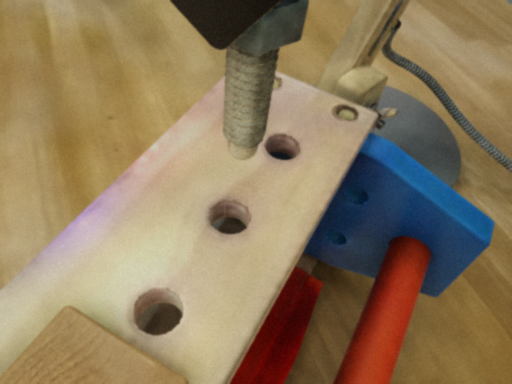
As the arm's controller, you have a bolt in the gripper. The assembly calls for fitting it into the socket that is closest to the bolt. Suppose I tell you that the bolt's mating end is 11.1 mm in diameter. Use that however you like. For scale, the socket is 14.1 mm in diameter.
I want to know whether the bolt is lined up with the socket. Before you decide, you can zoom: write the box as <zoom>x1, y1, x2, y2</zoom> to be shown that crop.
<zoom>100, 30, 360, 290</zoom>
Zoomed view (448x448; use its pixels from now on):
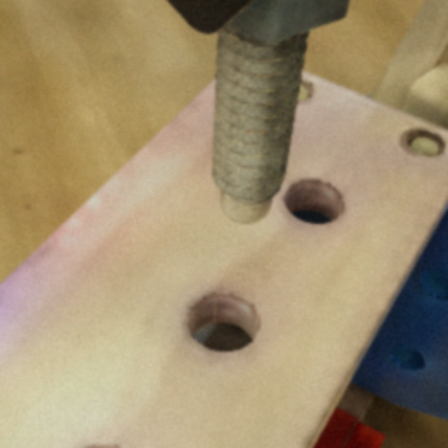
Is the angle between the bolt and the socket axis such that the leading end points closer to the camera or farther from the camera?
Farther
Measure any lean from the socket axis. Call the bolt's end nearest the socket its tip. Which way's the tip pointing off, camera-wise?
Away from the camera.
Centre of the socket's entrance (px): [224, 321]
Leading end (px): [245, 205]
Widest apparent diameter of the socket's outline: 70 px
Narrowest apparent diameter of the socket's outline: 58 px
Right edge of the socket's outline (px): [259, 324]
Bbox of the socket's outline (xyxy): [189, 293, 259, 350]
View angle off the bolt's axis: 38 degrees
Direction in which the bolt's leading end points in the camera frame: [-0.09, 0.53, 0.84]
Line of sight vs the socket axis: 35 degrees
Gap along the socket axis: 34 mm
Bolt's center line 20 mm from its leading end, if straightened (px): [254, 108]
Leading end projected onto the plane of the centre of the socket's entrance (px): [234, 323]
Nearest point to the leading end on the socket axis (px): [233, 202]
